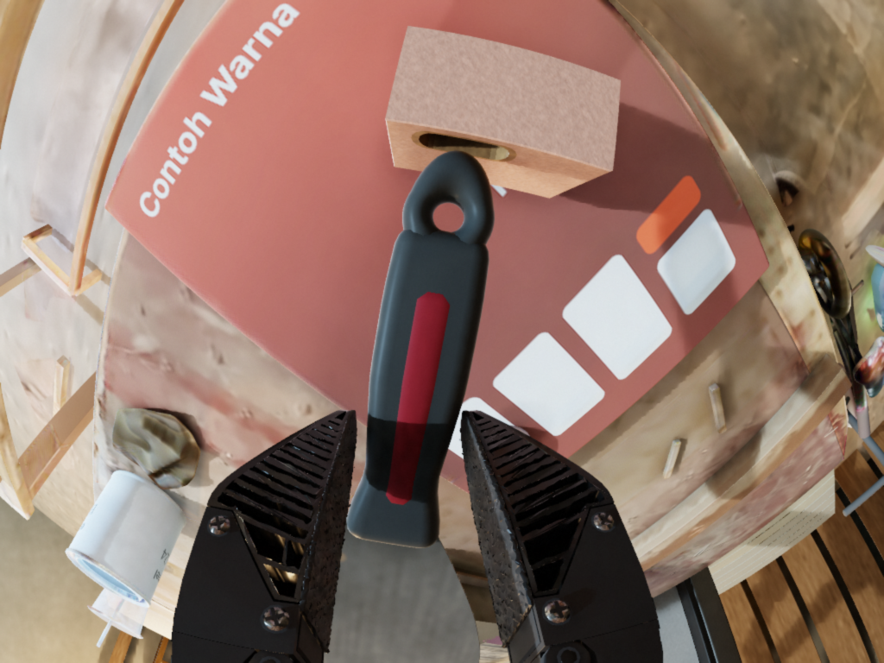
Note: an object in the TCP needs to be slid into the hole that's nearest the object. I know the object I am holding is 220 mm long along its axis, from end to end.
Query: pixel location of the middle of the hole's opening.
[463, 146]

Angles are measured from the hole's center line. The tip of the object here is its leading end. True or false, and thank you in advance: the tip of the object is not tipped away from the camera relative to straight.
False

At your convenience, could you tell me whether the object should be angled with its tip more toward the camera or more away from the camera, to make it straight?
Toward

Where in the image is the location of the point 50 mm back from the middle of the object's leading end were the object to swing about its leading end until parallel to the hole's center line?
[432, 315]

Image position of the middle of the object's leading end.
[460, 151]

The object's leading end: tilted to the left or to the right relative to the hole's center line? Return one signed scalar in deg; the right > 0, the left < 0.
0

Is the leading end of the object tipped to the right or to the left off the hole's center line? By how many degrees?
0°

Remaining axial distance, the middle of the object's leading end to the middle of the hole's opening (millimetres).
2.3 mm

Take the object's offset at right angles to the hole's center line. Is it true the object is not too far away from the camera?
Yes

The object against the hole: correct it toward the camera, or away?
away

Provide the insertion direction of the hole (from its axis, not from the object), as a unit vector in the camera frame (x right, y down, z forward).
[0.17, -0.97, -0.15]

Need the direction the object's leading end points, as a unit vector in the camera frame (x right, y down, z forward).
[0.18, -0.98, -0.11]
